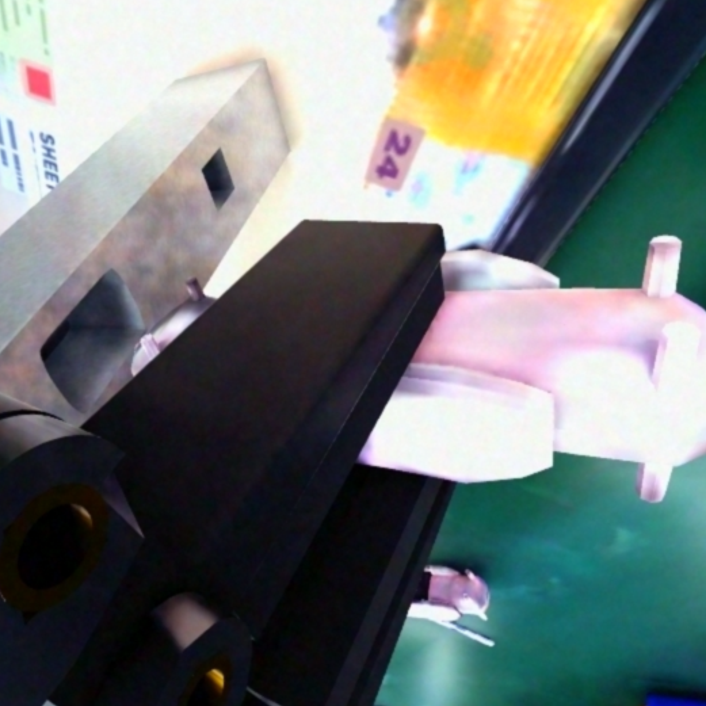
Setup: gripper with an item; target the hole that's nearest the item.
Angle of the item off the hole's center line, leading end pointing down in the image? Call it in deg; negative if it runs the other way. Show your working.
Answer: Leading end at (148, 342)
50 mm back along its center line: (375, 355)
If it were straight, that would be at (378, 349)
The difference has a component of 6.1 px down in the image
At about 5.81 px/mm, that's 6.1 / 5.81 = 1.0 mm
Its rear end leans asin(1.0 / 50) = 1° that way, so its leading end points up in the image
Final answer: -1

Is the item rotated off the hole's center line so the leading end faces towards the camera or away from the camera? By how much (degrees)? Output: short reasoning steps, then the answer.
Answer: Leading end at (148, 342)
50 mm back along its center line: (375, 355)
If it were straight, that would be at (378, 349)
The difference has a component of 2.7 px towards the camera
At about 1.46 px/mm, that's 2.7 / 1.46 = 1.8 mm
Its rear end leans asin(1.8 / 50) = 2° that way, so its leading end points away from the camera
Final answer: 2° away

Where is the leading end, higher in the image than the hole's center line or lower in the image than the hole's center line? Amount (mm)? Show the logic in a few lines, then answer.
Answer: Leading end at (148, 342), hole at (98, 339)
Gap along the axis ≈ 15.6 mm
Pushed straight in, it lands at (93, 340)
Its miss has a component of 1.8 px down in the image
Scale that way ≈ 4.31 px/mm
Offset = 1.8 / 4.31 = 0.4 mm
Final answer: 0.4 mm lower

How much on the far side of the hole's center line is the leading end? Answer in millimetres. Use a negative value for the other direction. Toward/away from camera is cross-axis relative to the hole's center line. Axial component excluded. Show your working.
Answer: Leading end at (148, 342), hole at (98, 339)
Gap along the axis ≈ 15.6 mm
Pushed straight in, it lands at (93, 340)
Its miss has a component of 4.6 px towards the camera
Scale that way ≈ 3.0 px/mm
Offset = 4.6 / 3.0 = 1.5 mm
Final answer: -1.5
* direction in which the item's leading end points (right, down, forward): [-0.86, -0.03, 0.52]
